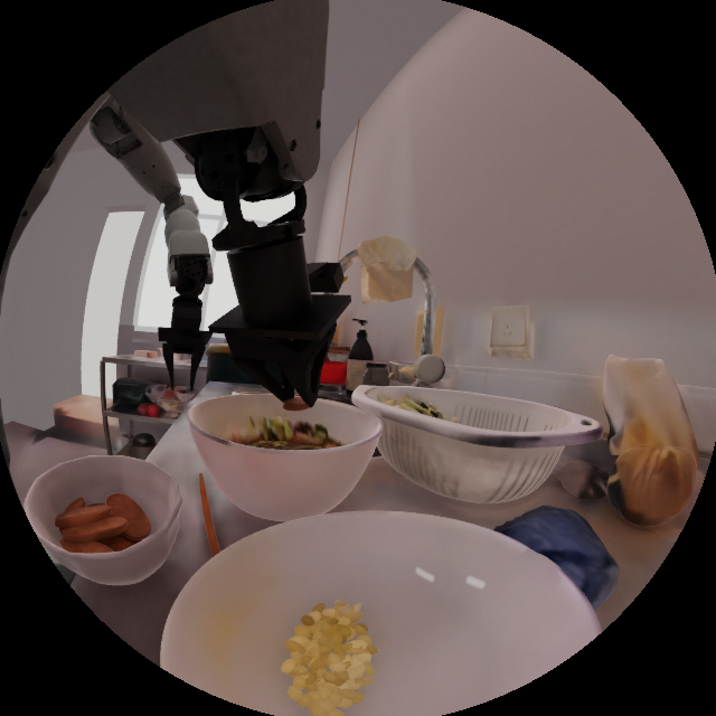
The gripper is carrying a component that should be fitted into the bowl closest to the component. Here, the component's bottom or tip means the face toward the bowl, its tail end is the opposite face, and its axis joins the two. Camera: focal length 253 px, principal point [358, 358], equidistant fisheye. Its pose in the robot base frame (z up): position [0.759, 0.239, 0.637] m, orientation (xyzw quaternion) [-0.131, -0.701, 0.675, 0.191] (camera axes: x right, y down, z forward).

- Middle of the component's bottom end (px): [299, 406]
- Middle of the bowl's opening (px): [285, 413]
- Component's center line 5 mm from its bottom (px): [299, 401]
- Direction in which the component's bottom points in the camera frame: [-0.09, 1.00, 0.00]
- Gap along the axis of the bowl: 3.1 mm
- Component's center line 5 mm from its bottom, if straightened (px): [299, 401]
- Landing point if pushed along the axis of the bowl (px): [299, 409]
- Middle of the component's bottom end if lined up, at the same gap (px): [285, 410]
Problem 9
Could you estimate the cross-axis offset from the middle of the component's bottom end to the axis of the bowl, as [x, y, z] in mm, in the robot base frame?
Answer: [17.6, 17.7, 0.0]
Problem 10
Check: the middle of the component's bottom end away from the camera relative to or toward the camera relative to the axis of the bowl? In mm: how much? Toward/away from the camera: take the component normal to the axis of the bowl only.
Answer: Hard to tell from this view: somewhere between 8.0 mm away and 25.0 mm away. I'd look again from closer, or from another side.
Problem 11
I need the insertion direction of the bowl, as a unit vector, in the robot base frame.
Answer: [0.00, 0.00, -1.00]
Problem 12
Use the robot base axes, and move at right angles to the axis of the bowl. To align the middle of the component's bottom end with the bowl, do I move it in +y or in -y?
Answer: +y
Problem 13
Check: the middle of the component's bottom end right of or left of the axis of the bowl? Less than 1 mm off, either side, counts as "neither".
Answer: Right
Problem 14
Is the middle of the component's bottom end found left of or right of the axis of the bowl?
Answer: Right
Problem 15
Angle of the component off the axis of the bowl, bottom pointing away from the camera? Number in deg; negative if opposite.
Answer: -0.6
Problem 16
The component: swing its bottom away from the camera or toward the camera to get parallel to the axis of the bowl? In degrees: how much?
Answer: 0.6° away
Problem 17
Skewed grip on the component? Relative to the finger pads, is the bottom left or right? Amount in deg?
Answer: Hard to tell from this view: probably between 13.0° left and 41.0° right. A closer look or another angle would help.
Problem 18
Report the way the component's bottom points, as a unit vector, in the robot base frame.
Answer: [0.01, 0.01, -1.00]
